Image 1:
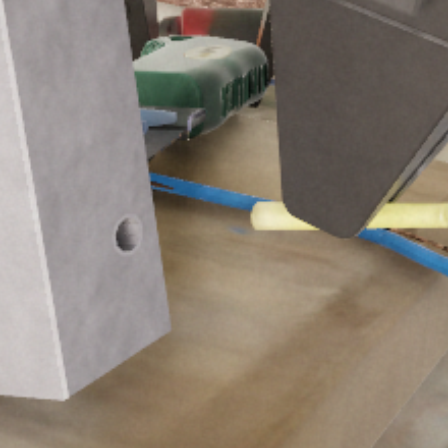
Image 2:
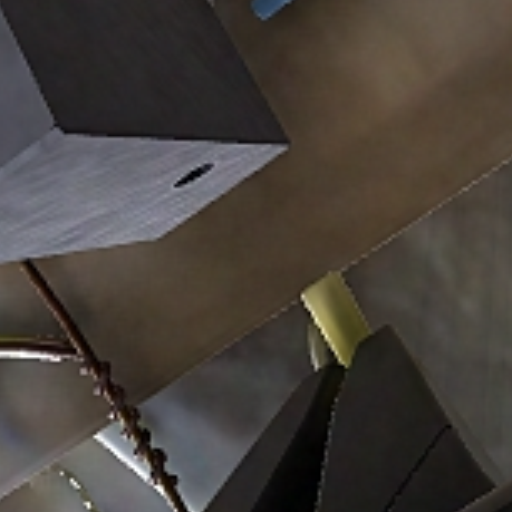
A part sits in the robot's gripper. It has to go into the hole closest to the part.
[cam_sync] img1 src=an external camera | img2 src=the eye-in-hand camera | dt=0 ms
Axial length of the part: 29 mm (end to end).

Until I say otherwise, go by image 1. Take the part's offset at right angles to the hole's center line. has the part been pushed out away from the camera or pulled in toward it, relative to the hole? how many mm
pushed out away from the camera, 6 mm

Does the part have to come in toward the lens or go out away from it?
in
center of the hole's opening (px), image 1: [128, 234]
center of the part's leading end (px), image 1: [258, 215]
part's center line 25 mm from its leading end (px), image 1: [423, 215]
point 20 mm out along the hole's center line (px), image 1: [252, 237]
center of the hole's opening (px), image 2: [195, 174]
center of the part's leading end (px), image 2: [318, 281]
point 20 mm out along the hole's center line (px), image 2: [284, 341]
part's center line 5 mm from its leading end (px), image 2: [344, 326]
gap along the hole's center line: 17 mm
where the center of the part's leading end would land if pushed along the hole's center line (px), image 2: [240, 140]
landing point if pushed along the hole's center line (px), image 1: [157, 214]
